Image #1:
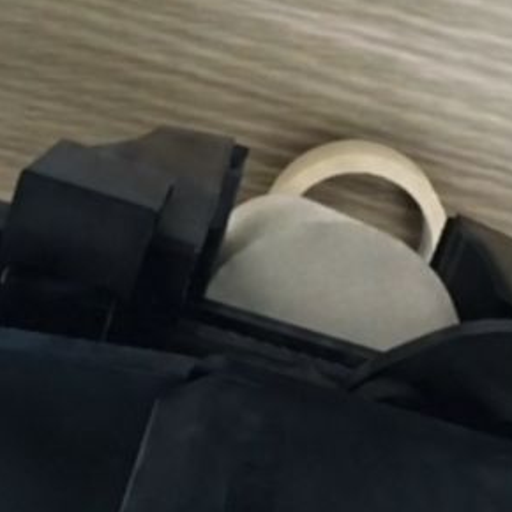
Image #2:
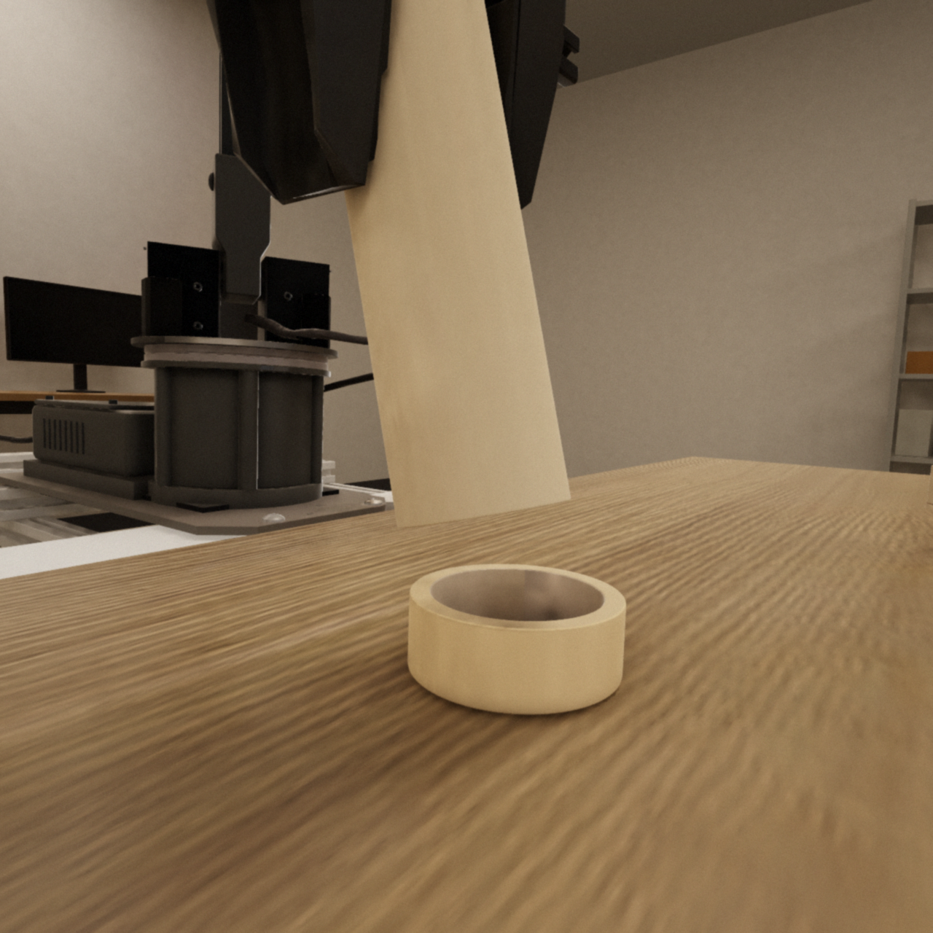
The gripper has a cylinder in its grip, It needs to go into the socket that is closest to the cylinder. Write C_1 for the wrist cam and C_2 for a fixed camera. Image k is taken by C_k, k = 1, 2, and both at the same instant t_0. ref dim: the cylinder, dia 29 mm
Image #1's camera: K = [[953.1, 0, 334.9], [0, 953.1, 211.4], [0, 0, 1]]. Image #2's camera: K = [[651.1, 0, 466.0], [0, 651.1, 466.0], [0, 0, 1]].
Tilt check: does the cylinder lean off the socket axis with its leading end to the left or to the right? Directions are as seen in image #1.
left

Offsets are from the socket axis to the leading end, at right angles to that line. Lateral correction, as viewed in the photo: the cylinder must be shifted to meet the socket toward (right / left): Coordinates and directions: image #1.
Right

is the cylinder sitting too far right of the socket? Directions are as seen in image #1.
no

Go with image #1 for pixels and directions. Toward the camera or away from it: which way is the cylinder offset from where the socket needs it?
Toward

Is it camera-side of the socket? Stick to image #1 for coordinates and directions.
Yes.

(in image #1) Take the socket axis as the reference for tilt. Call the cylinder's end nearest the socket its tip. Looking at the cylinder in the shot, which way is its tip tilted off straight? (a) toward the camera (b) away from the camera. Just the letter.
b

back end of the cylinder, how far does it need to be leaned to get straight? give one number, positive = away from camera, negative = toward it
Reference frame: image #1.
+13°
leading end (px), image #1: (280, 267)
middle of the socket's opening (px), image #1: (355, 247)
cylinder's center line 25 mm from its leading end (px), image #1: (287, 283)
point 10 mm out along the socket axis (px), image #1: (358, 262)
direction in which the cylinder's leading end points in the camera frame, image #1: [-0.11, -0.05, 0.99]
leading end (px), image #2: (484, 514)
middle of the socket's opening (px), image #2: (516, 590)
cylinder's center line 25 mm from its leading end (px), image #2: (459, 367)
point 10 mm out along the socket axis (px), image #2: (518, 539)
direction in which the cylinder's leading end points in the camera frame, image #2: [0.16, 0.99, -0.04]
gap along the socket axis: 17 mm
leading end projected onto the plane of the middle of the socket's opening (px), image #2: (480, 614)
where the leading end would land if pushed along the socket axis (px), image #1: (281, 240)
